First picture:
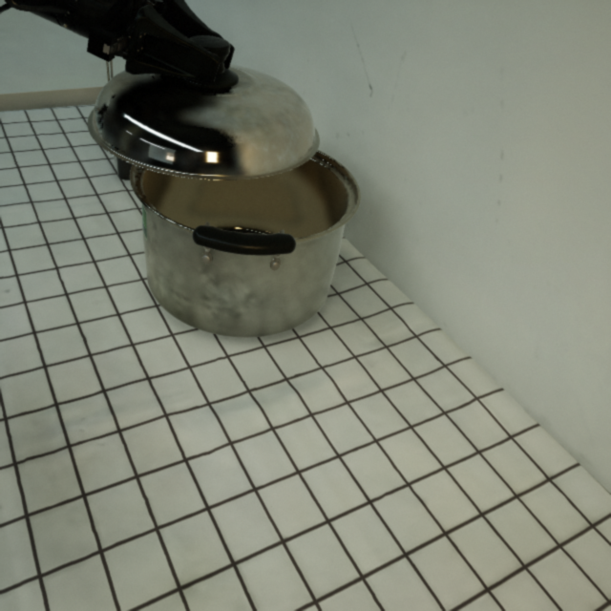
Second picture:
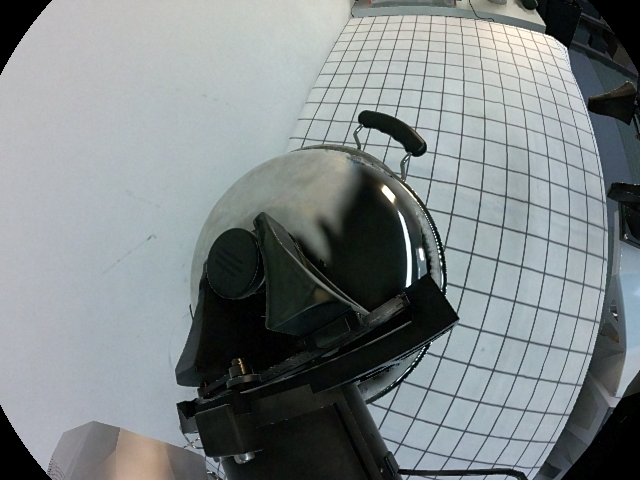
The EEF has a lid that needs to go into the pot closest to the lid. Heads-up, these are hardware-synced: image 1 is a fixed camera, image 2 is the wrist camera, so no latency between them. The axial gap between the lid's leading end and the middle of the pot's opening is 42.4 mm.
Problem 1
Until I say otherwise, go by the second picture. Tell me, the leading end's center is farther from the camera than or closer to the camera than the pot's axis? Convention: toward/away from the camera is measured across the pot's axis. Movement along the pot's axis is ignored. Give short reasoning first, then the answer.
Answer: The second picture: leading end at [297, 277], pot at [300, 241]
The first picture: leading end at [207, 126], pot at [248, 177]
Let g be the gap along the axis, d the offset away from the second picture's camera, and s the offset downward in the second picture
s ≈ 29.4 mm
In the second picture it looks -11.1 mm out along the axis: 0.5 g + 0.86 d - 0.1 s = -11.1
In the first picture it looks 43.8 mm out along the axis: 0.89 g + 0.18 d + 0.42 s = 43.8
Solving: g = 42.2 mm, d = -34.0 mm
Final answer: closer
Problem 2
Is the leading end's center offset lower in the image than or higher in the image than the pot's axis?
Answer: lower
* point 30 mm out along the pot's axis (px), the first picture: [251, 149]
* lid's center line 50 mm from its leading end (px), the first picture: [209, 73]
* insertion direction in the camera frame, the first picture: [-0.14, 0.77, 0.63]
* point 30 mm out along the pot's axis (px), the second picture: [285, 233]
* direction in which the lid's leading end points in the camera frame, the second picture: [0.37, 0.24, 0.90]
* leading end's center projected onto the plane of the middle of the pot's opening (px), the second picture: [318, 282]
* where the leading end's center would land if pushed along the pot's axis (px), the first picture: [206, 166]
